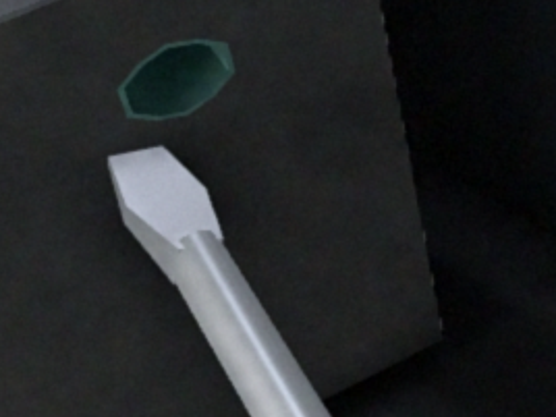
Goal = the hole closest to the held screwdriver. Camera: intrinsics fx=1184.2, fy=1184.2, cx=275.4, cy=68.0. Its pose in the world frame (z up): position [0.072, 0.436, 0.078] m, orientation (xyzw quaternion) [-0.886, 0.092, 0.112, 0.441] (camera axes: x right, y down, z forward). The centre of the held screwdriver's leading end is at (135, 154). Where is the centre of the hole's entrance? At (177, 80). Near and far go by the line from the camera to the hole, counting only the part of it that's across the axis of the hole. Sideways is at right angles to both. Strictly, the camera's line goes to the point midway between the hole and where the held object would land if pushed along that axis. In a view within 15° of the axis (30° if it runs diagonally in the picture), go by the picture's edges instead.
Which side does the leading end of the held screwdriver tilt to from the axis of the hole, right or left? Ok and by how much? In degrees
Left, 1°
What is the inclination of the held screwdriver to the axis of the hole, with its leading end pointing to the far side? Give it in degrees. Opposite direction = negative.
-10
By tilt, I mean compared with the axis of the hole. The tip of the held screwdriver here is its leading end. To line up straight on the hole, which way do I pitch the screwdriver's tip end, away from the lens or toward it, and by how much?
Away from the lens, 10°
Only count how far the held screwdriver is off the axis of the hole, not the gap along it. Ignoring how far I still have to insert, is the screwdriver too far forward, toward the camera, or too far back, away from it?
It's too far back.
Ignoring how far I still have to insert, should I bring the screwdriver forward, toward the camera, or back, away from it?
I should bring it forward.
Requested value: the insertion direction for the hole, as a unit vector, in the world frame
[-0.34, 0.94, 0.00]
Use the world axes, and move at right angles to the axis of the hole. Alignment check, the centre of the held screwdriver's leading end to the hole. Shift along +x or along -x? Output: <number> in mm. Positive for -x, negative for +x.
-6
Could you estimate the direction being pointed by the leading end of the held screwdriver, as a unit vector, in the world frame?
[-0.36, 0.92, 0.17]
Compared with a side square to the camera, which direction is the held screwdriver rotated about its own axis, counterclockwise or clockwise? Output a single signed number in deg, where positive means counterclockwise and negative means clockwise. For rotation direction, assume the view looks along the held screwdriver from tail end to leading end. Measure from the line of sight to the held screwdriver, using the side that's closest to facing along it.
-27
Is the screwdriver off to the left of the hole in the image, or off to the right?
It's off to the left.
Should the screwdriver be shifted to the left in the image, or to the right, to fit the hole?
It should be shifted to the right.
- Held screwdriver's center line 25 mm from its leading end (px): (257, 360)
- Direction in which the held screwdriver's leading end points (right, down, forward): [-0.45, -0.58, 0.68]
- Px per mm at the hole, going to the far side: 9.1
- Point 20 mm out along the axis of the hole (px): (262, 205)
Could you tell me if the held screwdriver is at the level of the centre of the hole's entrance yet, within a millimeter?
Yes
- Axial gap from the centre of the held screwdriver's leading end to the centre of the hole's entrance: 1 mm
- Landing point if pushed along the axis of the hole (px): (133, 151)
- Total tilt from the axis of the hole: 10°
